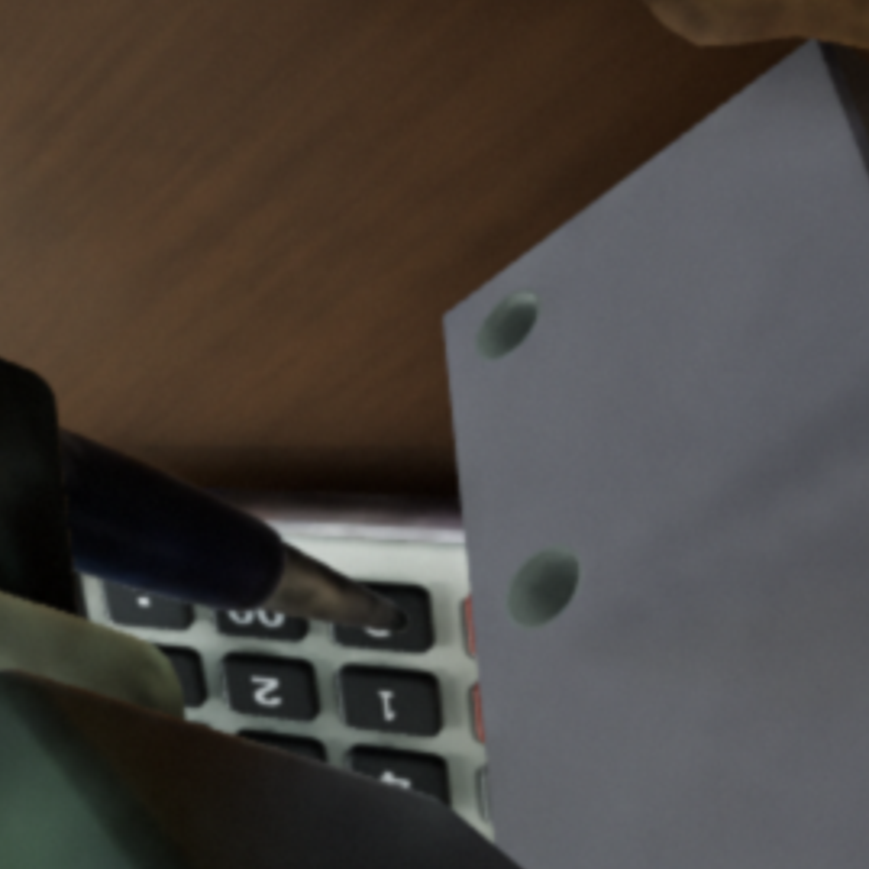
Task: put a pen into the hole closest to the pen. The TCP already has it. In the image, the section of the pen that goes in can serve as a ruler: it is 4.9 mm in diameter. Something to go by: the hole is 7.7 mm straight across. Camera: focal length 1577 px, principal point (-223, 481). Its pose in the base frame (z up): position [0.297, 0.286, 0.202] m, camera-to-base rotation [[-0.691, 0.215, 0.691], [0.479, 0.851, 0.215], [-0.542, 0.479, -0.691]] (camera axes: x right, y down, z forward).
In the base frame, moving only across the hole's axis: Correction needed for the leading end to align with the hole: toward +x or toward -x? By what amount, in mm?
5.7 mm -x
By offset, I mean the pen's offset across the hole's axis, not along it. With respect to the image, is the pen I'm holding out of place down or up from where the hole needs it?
down
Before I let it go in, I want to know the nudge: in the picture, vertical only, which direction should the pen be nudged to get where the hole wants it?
Up
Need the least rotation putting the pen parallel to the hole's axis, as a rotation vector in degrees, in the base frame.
[10, 4, 0]
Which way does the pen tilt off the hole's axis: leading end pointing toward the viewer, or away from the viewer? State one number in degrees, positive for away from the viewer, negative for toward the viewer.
9
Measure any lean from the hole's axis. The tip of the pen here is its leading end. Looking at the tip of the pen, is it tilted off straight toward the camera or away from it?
Away
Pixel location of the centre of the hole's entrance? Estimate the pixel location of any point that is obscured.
(542, 587)
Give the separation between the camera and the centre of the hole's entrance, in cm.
15.8 cm
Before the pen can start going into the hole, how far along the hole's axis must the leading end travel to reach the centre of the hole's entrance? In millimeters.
9.7 mm
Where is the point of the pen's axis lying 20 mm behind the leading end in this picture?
(230, 560)
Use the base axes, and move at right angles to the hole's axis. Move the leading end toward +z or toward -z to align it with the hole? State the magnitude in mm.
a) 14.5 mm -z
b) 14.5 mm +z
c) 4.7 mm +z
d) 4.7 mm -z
d
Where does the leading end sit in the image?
(405, 623)
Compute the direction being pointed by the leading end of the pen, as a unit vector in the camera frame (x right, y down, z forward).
[0.88, 0.30, 0.36]
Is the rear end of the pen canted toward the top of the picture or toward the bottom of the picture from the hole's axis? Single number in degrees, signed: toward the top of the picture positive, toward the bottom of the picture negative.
-6
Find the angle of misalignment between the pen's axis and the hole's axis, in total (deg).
11
